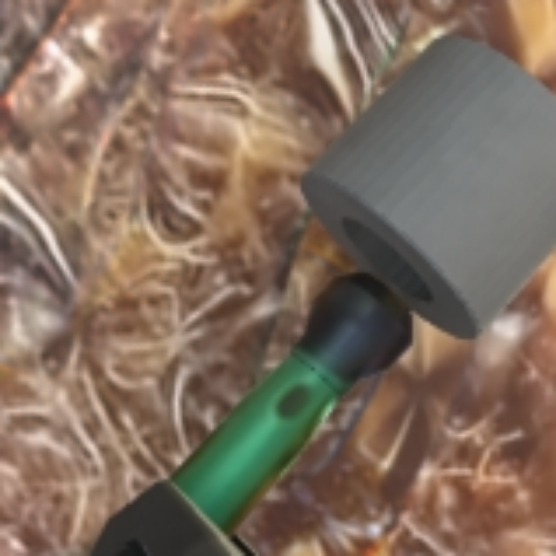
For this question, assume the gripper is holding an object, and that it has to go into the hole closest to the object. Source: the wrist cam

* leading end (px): (385,295)
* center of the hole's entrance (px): (386,260)
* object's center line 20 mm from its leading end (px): (313,377)
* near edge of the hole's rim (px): (395,249)
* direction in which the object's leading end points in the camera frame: [0.64, -0.71, 0.28]
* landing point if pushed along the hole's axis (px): (400,278)
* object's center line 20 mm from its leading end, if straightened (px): (311,375)
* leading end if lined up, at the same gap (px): (370,277)

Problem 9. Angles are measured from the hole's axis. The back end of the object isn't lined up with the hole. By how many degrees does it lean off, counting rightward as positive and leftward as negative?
+2°

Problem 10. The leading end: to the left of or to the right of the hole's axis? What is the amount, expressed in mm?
right, 4 mm

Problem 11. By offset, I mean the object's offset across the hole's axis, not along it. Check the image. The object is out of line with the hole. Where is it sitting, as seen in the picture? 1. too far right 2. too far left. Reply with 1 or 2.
1

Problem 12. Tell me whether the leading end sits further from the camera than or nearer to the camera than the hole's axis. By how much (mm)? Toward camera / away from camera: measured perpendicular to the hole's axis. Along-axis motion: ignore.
Hard to tell from this view: somewhere between 3 mm nearer and 10 mm further. A closer look or another angle would help.
